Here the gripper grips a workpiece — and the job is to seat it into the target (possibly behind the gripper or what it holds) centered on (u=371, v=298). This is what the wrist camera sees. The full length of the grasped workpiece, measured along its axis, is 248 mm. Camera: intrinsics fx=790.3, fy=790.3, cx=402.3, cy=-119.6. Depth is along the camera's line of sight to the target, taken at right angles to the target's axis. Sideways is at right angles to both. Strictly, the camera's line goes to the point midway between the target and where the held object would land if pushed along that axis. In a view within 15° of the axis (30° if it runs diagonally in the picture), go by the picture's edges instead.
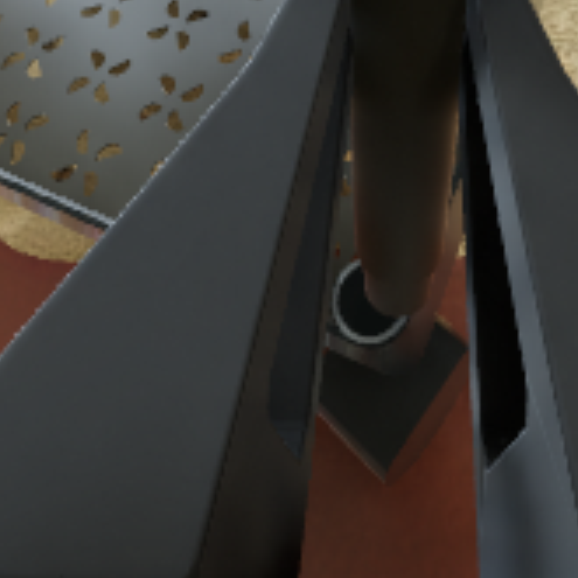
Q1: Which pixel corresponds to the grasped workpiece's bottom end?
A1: (398, 283)

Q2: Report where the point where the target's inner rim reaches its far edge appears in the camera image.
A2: (356, 268)

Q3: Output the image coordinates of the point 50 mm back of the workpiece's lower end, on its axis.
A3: (403, 140)

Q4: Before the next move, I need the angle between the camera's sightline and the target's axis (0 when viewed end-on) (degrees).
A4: 17°

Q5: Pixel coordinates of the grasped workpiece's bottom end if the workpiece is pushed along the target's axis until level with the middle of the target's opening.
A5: (407, 302)

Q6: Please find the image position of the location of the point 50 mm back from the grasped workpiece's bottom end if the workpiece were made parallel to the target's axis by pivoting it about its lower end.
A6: (352, 187)

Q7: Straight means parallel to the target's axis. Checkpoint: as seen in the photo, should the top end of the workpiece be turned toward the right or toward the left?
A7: left

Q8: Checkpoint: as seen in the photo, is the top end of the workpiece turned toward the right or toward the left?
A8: right

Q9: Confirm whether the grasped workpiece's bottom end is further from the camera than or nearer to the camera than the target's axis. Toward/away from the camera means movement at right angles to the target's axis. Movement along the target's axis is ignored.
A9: Nearer

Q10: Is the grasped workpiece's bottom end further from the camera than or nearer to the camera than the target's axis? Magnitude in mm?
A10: Nearer, 5 mm

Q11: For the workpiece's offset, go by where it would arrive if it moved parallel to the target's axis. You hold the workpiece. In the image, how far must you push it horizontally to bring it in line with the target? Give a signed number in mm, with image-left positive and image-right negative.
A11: +6 mm

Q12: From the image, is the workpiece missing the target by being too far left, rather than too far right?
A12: No

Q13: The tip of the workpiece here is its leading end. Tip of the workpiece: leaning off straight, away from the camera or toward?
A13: Toward

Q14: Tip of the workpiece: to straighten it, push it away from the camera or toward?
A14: Away
